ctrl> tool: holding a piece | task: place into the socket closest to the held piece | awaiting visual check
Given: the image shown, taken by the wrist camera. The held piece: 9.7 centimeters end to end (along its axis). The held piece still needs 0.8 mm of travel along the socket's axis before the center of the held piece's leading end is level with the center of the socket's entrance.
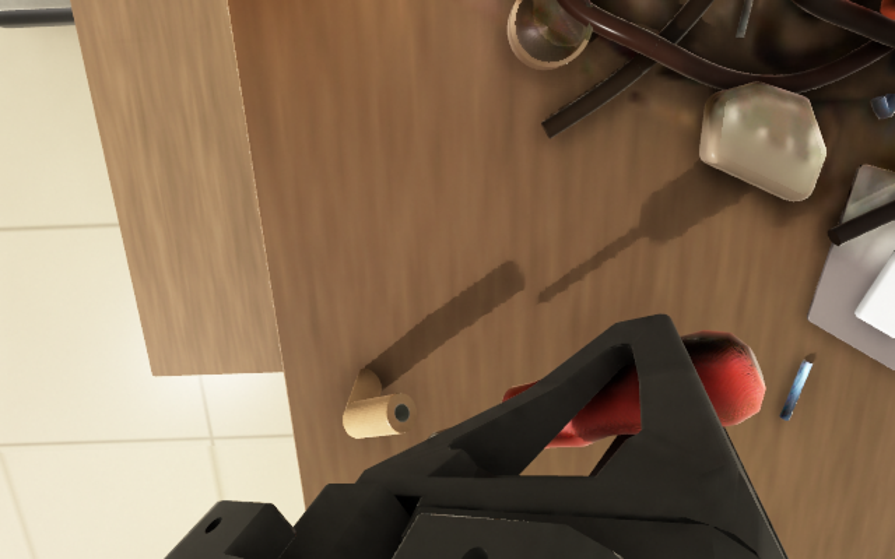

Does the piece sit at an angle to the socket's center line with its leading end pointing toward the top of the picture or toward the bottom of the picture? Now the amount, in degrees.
down, 5°
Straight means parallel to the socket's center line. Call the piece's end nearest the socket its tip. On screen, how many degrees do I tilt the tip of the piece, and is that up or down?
5°, up
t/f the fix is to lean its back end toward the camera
true
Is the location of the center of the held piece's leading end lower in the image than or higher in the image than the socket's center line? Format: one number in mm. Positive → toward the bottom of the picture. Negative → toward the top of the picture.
10
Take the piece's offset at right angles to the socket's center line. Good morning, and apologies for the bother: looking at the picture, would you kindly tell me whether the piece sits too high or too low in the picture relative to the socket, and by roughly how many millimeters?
Too low, by 10 mm
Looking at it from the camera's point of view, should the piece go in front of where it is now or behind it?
front
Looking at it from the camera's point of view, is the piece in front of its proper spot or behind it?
behind
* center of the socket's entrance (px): (402, 412)
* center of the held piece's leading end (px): (428, 441)
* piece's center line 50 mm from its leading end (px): (565, 410)
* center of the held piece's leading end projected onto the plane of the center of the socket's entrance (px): (426, 441)
